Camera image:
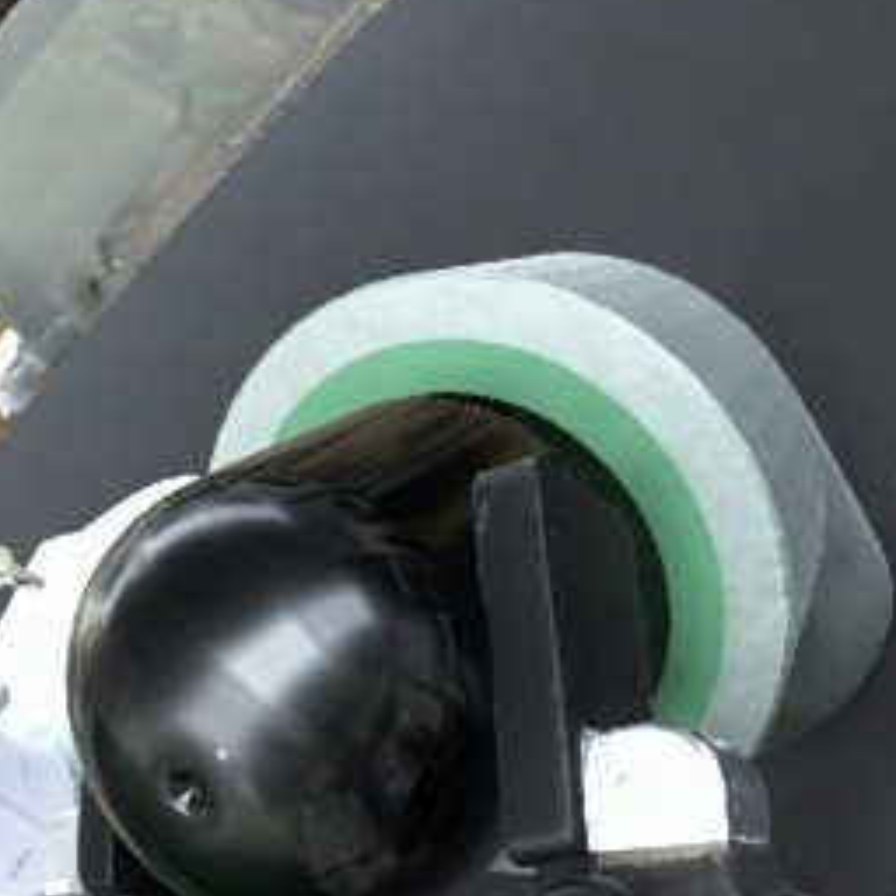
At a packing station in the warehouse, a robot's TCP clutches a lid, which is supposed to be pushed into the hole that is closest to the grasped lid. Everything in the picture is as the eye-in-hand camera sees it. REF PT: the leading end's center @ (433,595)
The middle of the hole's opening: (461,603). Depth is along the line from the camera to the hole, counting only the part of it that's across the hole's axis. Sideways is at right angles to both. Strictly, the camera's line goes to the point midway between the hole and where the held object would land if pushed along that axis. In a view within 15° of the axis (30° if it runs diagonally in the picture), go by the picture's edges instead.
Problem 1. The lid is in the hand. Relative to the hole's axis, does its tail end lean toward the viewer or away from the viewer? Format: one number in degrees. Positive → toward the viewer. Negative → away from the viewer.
1
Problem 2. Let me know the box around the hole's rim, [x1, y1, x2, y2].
[283, 393, 669, 788]
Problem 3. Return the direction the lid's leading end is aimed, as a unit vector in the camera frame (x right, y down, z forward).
[0.49, -0.20, 0.85]
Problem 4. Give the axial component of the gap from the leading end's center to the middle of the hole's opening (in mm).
3.0 mm
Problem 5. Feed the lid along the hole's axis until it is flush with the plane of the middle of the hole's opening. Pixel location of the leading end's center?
(443,588)
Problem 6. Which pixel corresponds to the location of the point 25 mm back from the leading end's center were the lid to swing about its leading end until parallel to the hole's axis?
(335,670)
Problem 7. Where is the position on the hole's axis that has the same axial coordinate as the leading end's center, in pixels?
(451,611)
